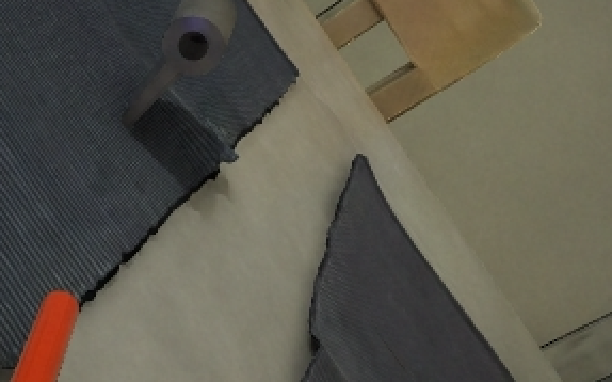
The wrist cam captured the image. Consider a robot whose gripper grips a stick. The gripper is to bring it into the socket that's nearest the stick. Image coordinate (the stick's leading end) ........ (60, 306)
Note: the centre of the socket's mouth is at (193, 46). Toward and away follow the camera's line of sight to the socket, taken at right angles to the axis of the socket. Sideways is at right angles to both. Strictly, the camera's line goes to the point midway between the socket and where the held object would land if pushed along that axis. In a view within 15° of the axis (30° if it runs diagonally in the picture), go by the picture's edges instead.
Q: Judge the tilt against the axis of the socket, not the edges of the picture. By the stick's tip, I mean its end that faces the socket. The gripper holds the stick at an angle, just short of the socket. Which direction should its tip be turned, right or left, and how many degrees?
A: Right, 2.8 degrees
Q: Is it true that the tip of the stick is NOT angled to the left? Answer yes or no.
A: no
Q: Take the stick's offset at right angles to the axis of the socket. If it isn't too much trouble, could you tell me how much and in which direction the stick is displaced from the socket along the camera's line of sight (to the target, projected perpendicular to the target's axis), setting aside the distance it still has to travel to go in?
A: 8.5 mm away from the camera
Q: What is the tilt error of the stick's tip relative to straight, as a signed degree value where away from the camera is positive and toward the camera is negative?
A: +3.0°
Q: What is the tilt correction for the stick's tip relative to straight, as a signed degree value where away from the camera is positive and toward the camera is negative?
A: -3.0°
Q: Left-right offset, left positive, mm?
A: 2.9 mm
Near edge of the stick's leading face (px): (67, 291)
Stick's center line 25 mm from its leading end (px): (37, 369)
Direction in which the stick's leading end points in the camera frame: [0.14, -0.40, 0.90]
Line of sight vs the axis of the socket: 19.0°
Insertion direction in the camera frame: [0.21, -0.43, 0.88]
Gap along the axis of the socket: 164.3 mm
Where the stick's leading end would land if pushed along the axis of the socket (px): (175, 64)
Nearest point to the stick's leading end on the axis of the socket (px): (87, 281)
